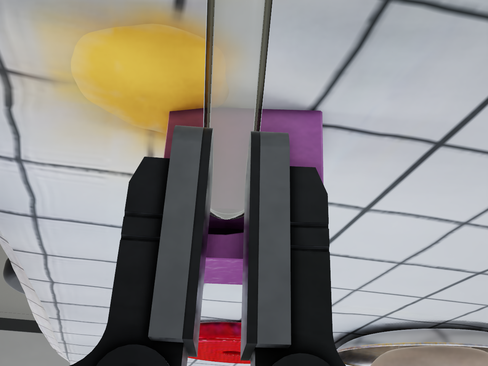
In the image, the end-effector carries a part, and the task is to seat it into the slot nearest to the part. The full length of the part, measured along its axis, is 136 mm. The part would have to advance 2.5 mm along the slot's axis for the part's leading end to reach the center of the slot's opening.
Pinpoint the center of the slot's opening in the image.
(217, 221)
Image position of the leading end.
(225, 218)
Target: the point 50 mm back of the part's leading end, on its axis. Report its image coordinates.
(238, 35)
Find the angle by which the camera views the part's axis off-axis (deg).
35°
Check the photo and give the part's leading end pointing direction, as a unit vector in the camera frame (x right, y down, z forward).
[-0.06, 0.62, 0.79]
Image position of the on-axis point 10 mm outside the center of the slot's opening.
(215, 203)
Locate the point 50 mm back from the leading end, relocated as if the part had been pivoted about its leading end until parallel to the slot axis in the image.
(211, 87)
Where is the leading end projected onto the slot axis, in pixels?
(217, 216)
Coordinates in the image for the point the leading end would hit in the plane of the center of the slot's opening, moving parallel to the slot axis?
(226, 222)
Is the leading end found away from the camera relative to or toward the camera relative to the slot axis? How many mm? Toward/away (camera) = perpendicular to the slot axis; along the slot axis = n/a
Toward, 0.7 mm
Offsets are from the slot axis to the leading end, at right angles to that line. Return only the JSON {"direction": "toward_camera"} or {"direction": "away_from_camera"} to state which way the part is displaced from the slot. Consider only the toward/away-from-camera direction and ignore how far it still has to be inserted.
{"direction": "toward_camera"}
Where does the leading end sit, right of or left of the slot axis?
Right
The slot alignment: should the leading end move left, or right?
Left
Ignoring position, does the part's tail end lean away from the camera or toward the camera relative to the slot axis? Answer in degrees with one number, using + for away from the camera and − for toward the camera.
11
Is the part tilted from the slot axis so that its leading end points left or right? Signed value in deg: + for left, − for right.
6
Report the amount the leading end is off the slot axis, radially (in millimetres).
2.1 mm
